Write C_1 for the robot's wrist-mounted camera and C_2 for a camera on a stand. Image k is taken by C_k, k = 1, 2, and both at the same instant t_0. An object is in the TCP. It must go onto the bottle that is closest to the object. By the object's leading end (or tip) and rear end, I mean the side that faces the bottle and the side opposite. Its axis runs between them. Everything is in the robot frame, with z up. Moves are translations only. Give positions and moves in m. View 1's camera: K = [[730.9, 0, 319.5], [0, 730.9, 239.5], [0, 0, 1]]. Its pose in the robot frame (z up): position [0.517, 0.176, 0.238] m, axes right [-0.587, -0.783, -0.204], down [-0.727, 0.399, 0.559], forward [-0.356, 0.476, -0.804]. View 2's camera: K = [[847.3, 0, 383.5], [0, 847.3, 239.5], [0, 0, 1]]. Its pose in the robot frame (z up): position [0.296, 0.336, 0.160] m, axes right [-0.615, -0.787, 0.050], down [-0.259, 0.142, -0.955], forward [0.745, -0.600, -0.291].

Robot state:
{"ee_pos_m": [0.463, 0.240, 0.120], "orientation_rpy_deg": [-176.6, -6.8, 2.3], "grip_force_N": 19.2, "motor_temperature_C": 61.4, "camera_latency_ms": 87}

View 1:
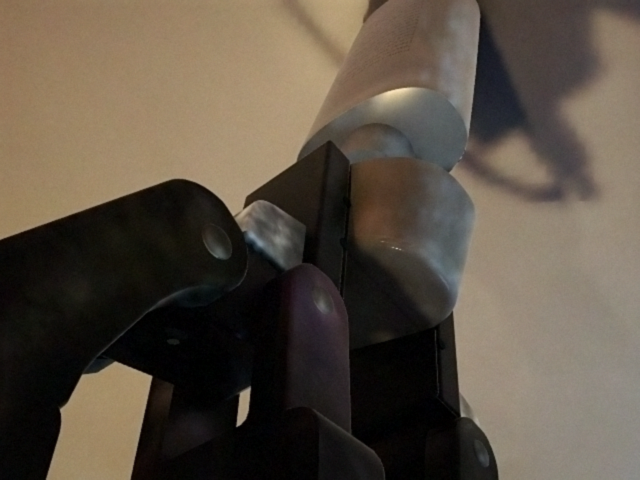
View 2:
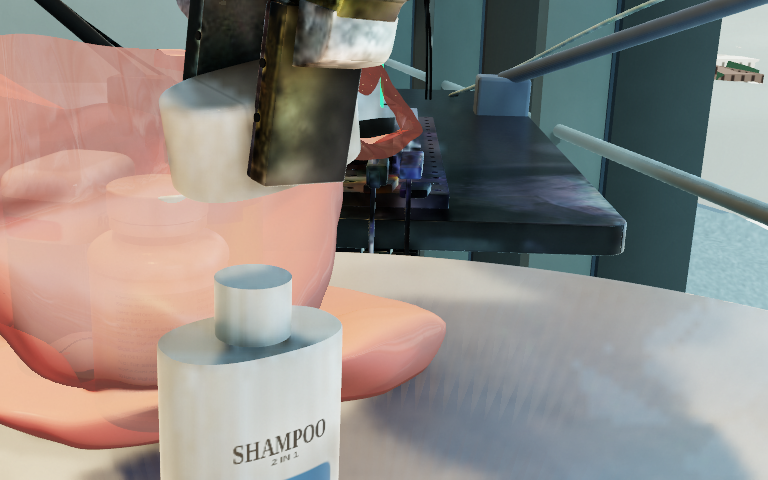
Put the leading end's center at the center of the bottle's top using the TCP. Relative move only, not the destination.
[-0.003, 0.006, -0.025]
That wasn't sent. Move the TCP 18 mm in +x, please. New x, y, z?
[0.481, 0.240, 0.120]
